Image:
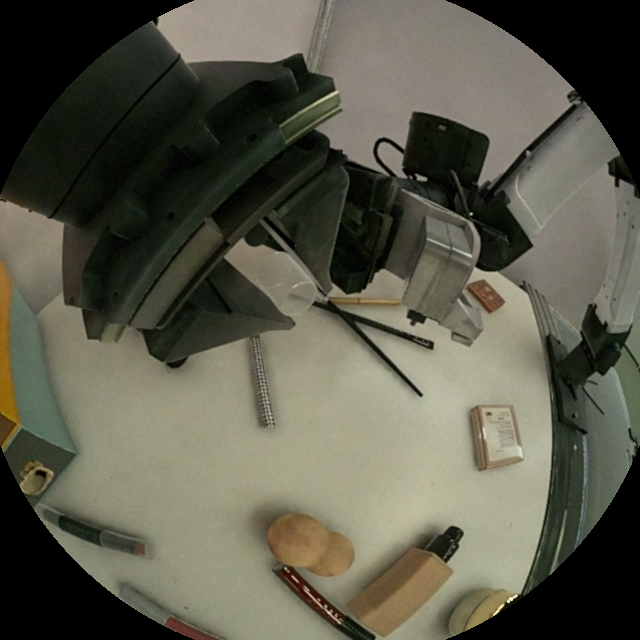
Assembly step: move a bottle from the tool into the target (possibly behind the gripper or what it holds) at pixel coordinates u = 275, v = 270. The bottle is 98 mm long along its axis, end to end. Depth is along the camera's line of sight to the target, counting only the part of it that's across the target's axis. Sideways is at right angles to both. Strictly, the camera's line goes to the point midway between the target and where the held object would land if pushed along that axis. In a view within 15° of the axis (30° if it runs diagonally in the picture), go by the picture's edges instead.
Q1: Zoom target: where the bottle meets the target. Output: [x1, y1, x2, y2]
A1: [200, 170, 330, 300]
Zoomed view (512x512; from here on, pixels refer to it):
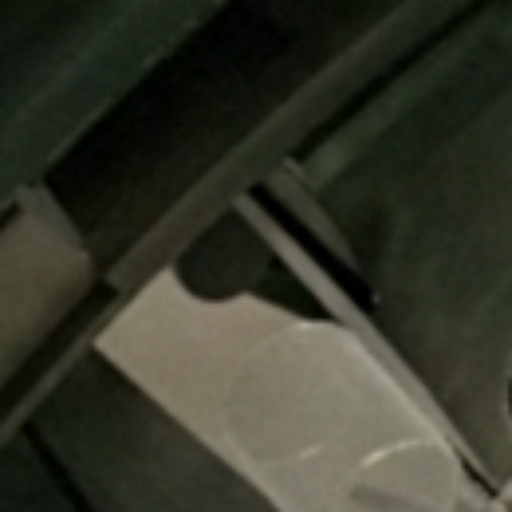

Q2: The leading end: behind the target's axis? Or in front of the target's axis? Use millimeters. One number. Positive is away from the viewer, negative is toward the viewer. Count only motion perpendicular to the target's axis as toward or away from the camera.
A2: -7.0

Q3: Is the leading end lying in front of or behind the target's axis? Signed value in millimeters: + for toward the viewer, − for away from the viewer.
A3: 7.0

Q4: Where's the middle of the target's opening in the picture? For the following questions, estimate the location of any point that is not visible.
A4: (295, 395)

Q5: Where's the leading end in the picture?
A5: (227, 259)

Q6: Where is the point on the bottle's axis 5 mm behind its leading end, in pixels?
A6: (214, 246)

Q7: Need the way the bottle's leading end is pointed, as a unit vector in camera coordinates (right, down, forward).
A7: [0.57, 0.66, -0.49]

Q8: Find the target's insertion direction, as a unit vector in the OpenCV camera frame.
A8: [0.55, 0.66, -0.51]

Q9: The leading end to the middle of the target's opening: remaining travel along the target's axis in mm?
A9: 25.5 mm

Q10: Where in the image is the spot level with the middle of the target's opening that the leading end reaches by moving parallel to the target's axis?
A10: (299, 340)
